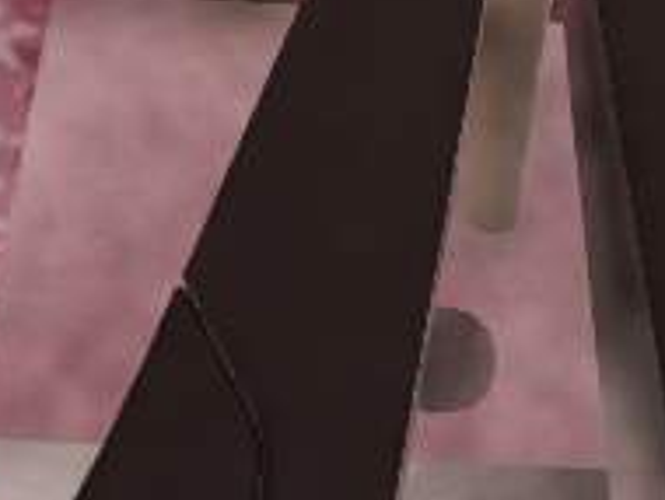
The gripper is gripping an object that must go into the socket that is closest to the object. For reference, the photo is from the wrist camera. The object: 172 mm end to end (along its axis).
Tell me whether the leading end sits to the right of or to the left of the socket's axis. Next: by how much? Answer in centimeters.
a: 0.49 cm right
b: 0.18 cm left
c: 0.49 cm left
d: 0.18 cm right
d
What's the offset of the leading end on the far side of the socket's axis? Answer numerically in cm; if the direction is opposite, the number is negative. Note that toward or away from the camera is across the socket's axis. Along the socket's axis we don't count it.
+0.32
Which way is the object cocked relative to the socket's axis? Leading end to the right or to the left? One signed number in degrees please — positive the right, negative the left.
+3.1
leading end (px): (491,212)
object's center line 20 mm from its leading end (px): (506,60)
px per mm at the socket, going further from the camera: 11.6
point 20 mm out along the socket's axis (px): (462,234)
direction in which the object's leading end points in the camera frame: [-0.06, 0.67, 0.74]
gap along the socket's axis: 1.83 cm
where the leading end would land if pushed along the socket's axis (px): (468,326)
